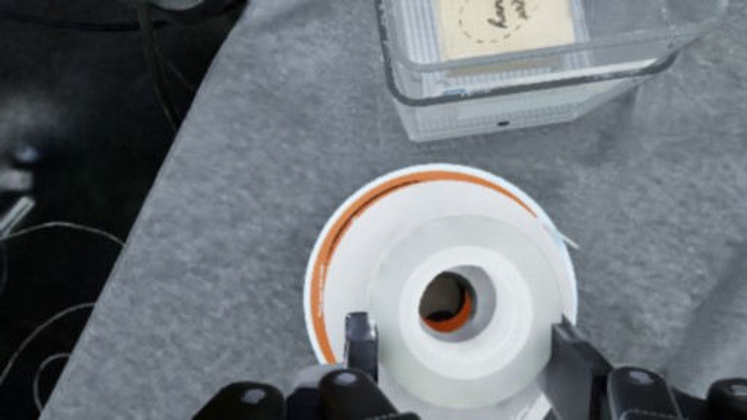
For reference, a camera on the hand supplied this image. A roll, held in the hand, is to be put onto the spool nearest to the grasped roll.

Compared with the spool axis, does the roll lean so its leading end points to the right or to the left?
Left
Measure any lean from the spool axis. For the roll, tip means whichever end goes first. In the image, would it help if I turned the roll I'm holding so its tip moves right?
Yes
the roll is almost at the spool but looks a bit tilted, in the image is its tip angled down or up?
its tip is angled up.
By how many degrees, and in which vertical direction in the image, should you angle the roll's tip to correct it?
12° down
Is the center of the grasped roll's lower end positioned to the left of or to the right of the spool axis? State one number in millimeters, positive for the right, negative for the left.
+0.5
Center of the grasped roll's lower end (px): [453, 300]
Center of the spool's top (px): [447, 301]
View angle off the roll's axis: 14°
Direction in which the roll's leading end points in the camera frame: [-0.03, -0.02, 1.00]
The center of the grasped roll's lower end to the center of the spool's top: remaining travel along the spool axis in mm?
Unclear when looking along the axis: about 0 to 20 mm. A side view would help.
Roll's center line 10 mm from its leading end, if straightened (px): [457, 299]
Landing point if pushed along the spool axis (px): [448, 302]
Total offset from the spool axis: 0.5 mm
